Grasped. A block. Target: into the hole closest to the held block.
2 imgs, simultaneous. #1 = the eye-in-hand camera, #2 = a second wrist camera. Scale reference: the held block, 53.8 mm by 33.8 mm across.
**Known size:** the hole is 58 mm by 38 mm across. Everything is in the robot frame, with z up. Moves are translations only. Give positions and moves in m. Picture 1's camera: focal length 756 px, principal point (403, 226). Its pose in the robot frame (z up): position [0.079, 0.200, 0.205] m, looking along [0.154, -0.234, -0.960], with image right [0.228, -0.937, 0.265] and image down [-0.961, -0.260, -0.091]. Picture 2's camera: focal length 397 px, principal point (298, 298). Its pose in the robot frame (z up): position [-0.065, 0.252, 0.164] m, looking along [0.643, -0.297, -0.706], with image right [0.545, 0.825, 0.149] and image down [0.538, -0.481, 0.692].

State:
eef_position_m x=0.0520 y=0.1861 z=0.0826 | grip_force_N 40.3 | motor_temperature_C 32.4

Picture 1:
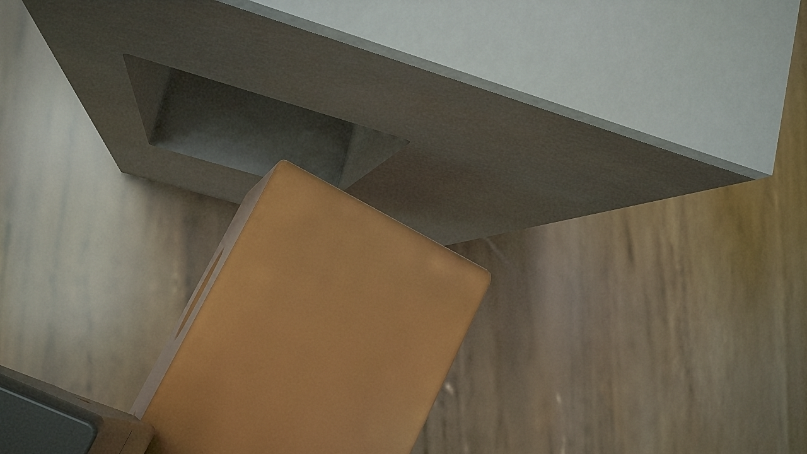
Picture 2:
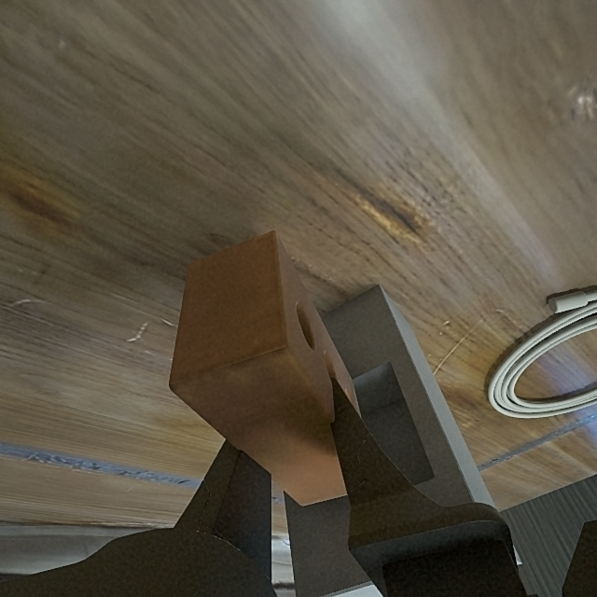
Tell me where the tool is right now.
x=0.0520 y=0.1861 z=0.0826
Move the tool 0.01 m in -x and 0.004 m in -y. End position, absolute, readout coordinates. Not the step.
x=0.0420 y=0.1821 z=0.0826
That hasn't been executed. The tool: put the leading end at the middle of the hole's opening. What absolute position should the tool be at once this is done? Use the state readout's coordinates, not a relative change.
x=0.0608 y=0.2049 z=0.0827
